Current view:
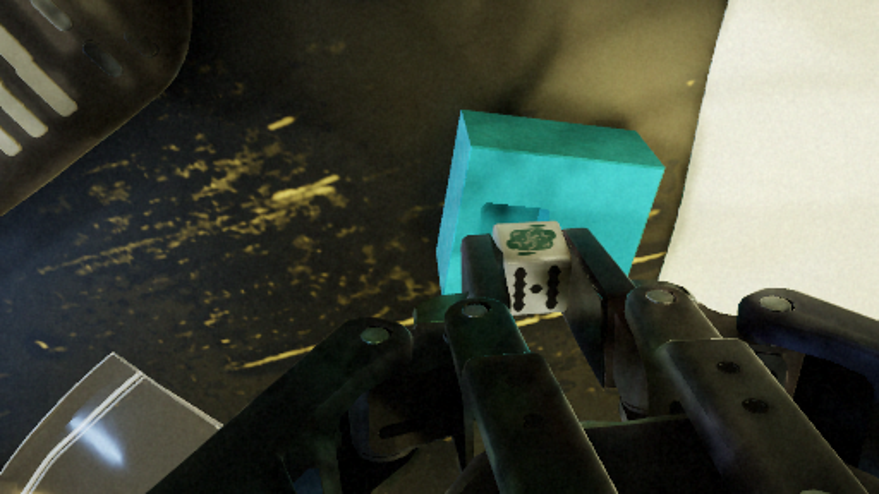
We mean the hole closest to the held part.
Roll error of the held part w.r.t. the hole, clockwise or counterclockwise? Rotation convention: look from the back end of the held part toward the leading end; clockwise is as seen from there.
Counterclockwise

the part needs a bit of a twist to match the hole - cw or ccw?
cw

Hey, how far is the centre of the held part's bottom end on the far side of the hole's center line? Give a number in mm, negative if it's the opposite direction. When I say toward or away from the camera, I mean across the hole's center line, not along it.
-3

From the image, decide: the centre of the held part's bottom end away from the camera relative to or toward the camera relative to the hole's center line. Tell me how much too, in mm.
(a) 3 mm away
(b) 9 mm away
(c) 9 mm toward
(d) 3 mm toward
d

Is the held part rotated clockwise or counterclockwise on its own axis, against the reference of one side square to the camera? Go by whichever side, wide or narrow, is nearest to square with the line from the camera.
Clockwise

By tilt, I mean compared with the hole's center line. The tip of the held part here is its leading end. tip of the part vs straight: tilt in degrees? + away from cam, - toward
-3°

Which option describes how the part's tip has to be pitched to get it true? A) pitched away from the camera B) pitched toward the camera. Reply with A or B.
A

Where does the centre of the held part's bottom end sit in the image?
[523, 247]

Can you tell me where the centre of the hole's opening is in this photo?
[510, 236]

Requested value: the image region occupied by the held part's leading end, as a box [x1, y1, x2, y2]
[489, 218, 559, 276]

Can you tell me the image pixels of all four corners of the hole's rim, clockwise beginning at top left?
[482, 202], [551, 209], [536, 267], [470, 261]

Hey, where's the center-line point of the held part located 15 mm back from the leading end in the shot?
[535, 285]

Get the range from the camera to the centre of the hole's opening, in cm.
18.6 cm

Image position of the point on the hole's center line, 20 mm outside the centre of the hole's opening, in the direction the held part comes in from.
[523, 279]

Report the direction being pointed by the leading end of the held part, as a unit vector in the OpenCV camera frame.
[-0.09, -0.56, 0.82]

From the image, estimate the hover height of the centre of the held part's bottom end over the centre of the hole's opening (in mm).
11 mm

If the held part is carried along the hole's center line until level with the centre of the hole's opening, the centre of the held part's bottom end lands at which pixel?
[516, 225]

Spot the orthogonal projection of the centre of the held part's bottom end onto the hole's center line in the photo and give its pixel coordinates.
[517, 259]
